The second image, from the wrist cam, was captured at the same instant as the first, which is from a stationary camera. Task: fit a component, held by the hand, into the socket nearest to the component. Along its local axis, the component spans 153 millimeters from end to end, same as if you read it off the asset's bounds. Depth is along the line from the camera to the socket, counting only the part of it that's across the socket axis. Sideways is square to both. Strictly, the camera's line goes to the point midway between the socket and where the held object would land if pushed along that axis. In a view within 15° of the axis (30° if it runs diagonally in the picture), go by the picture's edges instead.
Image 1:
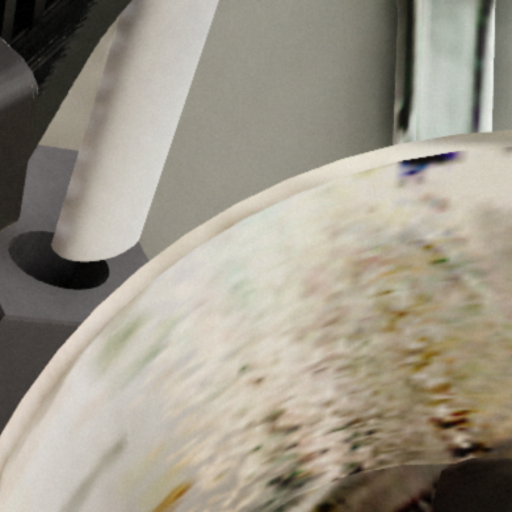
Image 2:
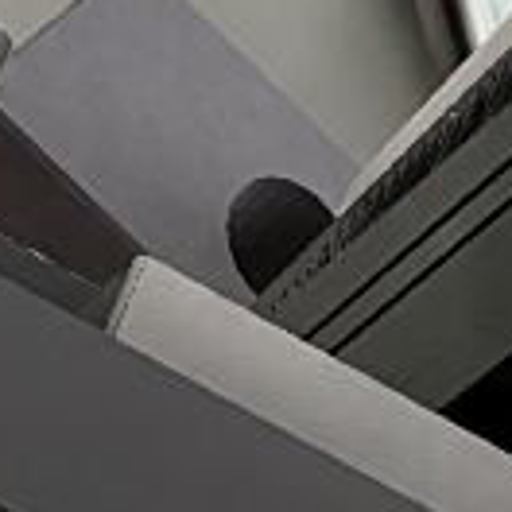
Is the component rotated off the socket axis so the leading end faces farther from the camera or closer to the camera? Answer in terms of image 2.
farther
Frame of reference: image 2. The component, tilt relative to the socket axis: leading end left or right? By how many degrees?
0°
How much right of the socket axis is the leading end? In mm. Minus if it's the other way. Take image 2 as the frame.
+3.2
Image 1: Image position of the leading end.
[94, 244]
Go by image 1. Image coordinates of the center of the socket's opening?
[59, 260]
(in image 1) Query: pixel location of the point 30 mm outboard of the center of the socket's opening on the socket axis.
[180, 102]
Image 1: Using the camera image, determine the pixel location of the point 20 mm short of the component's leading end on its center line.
[128, 136]
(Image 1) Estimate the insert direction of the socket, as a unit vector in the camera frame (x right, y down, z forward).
[-0.51, 0.64, 0.57]
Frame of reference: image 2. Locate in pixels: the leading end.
[382, 217]
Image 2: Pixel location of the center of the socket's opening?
[290, 246]
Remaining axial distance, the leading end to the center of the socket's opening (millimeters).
6.6 mm
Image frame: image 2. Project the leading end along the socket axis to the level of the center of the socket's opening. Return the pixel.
[322, 278]
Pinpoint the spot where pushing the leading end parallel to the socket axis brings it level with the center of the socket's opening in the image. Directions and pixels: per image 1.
[68, 277]
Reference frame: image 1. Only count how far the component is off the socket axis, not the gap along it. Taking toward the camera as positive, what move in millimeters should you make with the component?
-2.1 mm
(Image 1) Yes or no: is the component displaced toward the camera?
Yes
